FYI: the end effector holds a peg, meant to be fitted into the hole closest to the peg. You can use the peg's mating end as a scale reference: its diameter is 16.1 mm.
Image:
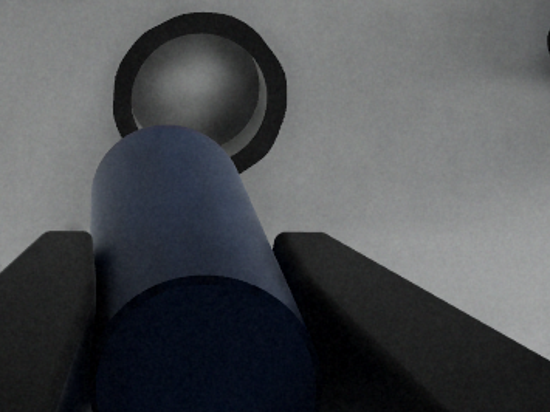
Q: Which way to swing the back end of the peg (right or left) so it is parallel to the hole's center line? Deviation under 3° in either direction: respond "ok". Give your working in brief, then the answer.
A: Leading end at [166, 197]
30 mm back along its center line: [185, 290]
If it were straight, that would be at [189, 295]
The difference has a component of 4.7 px left
At about 12.06 px/mm, that's 4.7 / 12.06 = 0.4 mm
Its back end leans asin(0.4 / 30) = 1° that way, so its leading end points right
So: ok

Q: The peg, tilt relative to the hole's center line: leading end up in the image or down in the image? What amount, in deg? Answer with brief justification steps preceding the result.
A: Leading end at [166, 197]
30 mm back along its center line: [185, 290]
If it were straight, that would be at [189, 295]
The difference has a component of 5.1 px up in the image
At about 11.42 px/mm, that's 5.1 / 11.42 = 0.4 mm
Its back end leans asin(0.4 / 30) = 1° that way, so its leading end points down in the image
So: 1° down

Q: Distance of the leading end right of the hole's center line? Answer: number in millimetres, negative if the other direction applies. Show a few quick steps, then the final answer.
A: Leading end at [166, 197], hole at [199, 100]
Gap along the axis ≈ 27.2 mm
Pushed straight in, it lands at [152, 139]
Its miss has a component of 46.3 px left
Scale that way ≈ 7.96 px/mm
Offset = 46.3 / 7.96 = 5.8 mm
So: -5.8

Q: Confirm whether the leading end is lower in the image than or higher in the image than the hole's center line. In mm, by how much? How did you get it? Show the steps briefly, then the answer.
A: Leading end at [166, 197], hole at [199, 100]
Gap along the axis ≈ 27.2 mm
Pushed straight in, it lands at [152, 139]
Its miss has a component of 39.3 px down in the image
Scale that way ≈ 7.73 px/mm
Offset = 39.3 / 7.73 = 5.1 mm
So: 5.1 mm lower

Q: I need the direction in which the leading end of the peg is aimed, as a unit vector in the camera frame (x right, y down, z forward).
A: [0.08, -0.16, 0.98]
